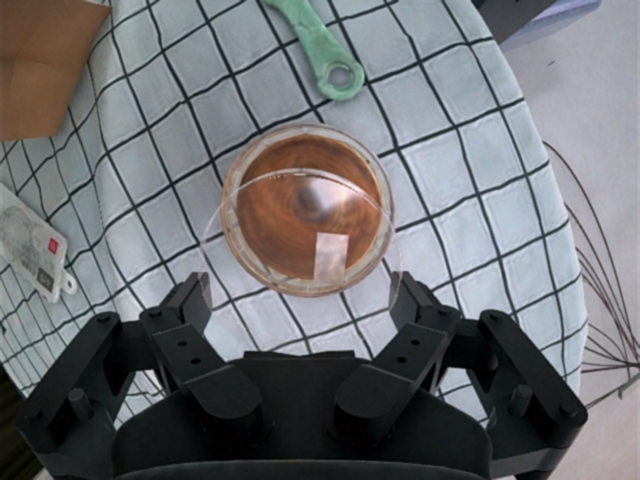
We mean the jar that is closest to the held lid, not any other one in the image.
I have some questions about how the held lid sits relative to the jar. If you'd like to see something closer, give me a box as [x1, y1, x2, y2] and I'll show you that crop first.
[60, 30, 450, 420]
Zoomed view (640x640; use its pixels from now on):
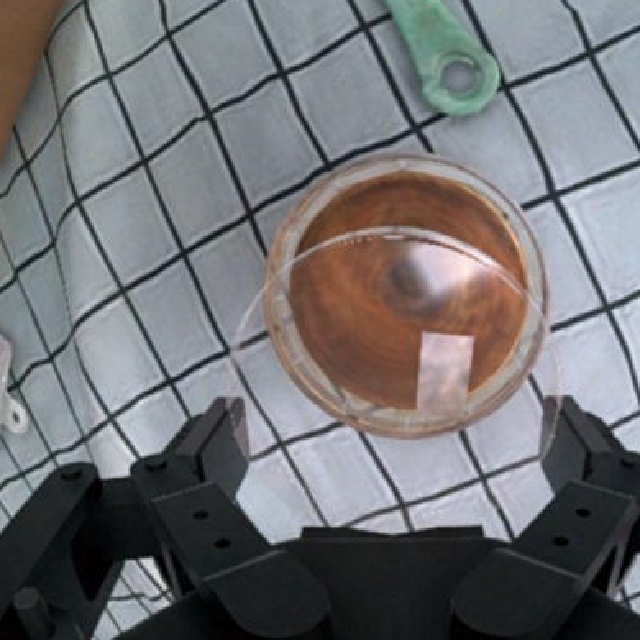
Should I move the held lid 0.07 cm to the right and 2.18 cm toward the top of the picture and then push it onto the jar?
No. Swing the held lid's rear end 8.0° to the left and 6.5° toward the top of the picture, pivoting on its leading end. Then make that move, and slide it straight on.
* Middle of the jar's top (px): [401, 300]
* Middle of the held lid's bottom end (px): [394, 388]
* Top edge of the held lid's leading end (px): [392, 226]
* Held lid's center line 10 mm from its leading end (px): [393, 405]
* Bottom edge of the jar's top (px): [403, 440]
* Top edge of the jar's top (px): [401, 149]
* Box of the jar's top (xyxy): [262, 151, 552, 440]
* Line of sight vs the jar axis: 11.4°
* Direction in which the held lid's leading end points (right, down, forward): [-0.05, -0.33, 0.94]
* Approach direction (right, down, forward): [0.09, -0.22, 0.97]
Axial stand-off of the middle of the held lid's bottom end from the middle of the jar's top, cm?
Unclear from nearly end-on: about 0.80 to 2.40 cm. A look from the side would help.
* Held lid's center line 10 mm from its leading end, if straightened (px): [388, 400]
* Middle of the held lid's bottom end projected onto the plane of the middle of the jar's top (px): [400, 376]
